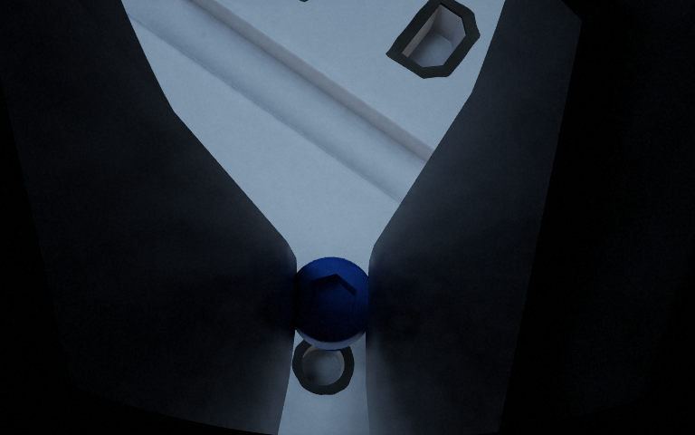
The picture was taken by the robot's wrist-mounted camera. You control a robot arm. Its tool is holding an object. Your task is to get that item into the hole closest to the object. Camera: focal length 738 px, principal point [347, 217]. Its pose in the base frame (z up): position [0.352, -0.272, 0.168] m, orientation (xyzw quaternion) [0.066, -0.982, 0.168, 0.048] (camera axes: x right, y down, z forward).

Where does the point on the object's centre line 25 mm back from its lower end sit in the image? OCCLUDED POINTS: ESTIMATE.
[331, 302]
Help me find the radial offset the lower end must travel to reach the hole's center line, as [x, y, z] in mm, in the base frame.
[-0.3, 3.7, 0.0]
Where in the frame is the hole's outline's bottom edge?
[323, 385]
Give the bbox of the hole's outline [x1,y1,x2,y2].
[301, 341, 344, 385]
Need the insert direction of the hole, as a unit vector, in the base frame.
[0.00, 0.00, -1.00]
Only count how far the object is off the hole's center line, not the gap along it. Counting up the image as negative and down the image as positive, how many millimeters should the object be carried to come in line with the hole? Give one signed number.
+3.7 mm
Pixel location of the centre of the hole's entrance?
[323, 363]
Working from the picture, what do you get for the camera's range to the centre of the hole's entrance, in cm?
15.4 cm
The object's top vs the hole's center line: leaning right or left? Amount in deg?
left, 6°
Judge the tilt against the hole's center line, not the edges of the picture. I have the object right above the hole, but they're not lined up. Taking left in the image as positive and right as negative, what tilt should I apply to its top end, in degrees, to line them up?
-6°
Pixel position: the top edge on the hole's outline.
[323, 341]
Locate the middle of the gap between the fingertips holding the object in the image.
[328, 285]
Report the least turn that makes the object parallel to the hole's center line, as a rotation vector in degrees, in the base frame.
[2, -6, 0]
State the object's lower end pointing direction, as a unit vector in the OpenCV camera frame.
[-0.01, 0.30, 0.95]
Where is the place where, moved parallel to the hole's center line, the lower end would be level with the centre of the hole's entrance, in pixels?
[324, 345]
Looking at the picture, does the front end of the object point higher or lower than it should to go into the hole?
higher
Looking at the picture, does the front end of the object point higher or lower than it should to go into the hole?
higher
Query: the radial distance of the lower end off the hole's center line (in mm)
3.7 mm
